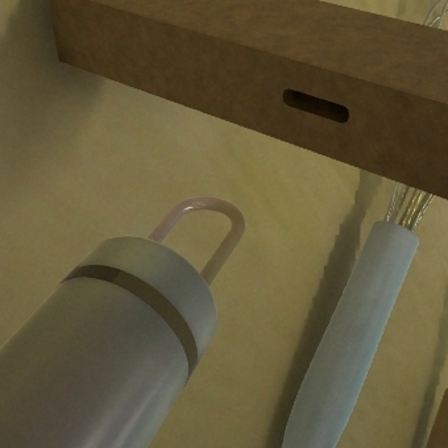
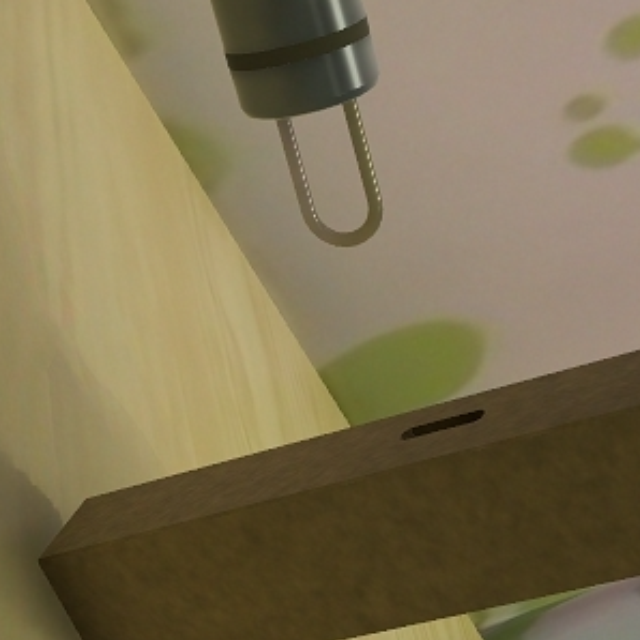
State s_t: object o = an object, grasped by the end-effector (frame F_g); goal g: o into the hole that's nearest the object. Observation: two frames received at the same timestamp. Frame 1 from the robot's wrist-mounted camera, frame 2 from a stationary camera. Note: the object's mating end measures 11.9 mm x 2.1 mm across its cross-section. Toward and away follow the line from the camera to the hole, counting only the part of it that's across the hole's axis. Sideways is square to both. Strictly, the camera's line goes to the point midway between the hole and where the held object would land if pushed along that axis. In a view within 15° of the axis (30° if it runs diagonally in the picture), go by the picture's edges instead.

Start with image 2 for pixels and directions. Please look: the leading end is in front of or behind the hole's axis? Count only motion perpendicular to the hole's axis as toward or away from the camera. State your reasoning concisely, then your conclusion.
Image 2: leading end at (352, 246), hole at (442, 424)
Image 1: leading end at (222, 201), hole at (315, 105)
Let g be the gap along the axis, d the offset away from image 2's camera, and s the offset to the right in image 2
s ≈ -1.3 mm
In image 2 it looks 27.4 mm out along the axis: 0.93 g + 0.37 d = 27.4
In image 1 it looks 0.2 mm across the axis (right is positive): -0.84 d + 0.55 s = 0.2
Solving: g = 29.9 mm, d = -1.1 mm
Answer: In front
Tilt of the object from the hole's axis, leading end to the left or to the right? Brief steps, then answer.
Leading end at (352, 246)
20 mm back along its center line: (314, 104)
If it were straight, that would be at (291, 112)
The difference has a component of 23.7 px to the right
At about 7.54 px/mm, that's 23.7 / 7.54 = 3.1 mm
Its tail end leans asin(3.1 / 20) = 9° that way, so its leading end points to the left
Answer: Left
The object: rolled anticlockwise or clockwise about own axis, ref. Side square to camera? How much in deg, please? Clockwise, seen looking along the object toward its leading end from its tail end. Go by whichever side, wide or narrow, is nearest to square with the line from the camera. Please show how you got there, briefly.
Across its leading end, its midline runs from (325, 250) to (378, 242)
Square to the camera, that would run from (324, 253) to (379, 239)
So it's rolled about 22° clockwise
Answer: Clockwise, 22°
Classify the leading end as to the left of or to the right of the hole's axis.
Left
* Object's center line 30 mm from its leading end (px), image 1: (115, 341)
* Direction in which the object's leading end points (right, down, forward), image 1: [0.43, -0.50, 0.75]
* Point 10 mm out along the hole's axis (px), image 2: (415, 365)
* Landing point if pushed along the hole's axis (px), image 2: (435, 431)
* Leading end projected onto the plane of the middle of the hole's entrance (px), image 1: (310, 111)
